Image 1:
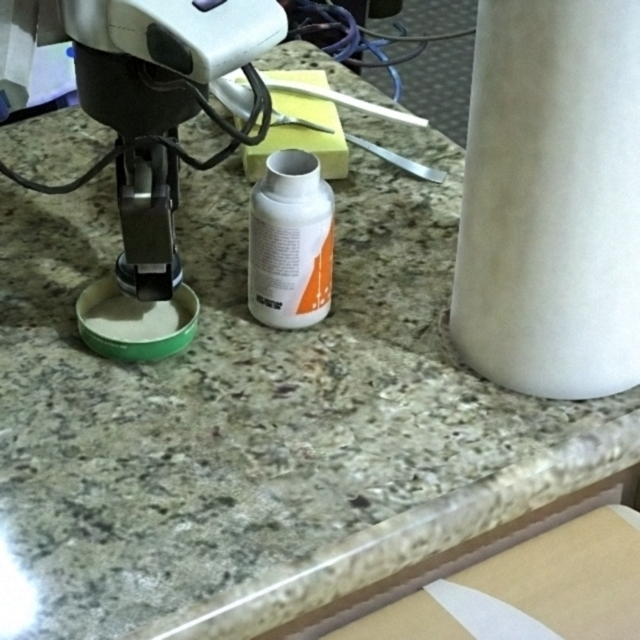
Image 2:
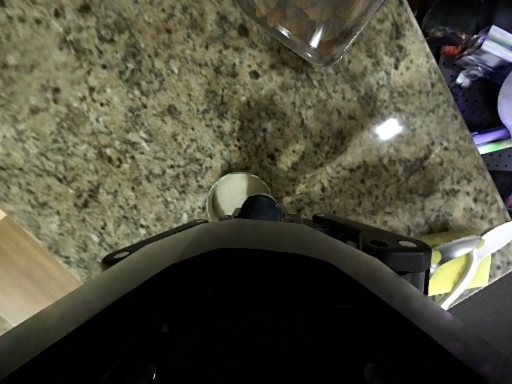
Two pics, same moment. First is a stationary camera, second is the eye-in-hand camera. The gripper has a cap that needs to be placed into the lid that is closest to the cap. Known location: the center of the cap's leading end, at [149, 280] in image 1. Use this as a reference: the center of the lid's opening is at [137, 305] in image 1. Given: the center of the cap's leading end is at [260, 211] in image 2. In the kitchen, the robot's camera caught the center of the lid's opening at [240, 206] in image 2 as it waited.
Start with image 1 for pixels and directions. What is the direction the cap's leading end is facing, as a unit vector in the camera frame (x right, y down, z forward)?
[-0.01, 0.78, 0.63]
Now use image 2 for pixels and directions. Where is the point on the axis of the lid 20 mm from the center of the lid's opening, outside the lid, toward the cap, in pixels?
[238, 211]
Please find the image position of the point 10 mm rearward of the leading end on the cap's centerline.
[260, 213]
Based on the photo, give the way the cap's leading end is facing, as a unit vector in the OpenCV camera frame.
[0.05, -0.14, 0.99]
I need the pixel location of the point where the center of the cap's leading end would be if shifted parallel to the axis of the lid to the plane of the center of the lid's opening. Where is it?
[260, 210]
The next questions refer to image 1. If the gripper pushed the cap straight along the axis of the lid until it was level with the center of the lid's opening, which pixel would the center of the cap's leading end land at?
[149, 285]
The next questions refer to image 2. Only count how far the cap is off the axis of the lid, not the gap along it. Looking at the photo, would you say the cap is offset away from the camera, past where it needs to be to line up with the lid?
Yes
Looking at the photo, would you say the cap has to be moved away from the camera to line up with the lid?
No
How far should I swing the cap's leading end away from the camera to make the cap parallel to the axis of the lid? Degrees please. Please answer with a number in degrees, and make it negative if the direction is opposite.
-1
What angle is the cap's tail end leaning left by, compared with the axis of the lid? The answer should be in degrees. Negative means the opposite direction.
+4
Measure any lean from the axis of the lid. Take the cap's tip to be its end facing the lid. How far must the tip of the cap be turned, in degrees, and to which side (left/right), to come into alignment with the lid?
4 degrees, left
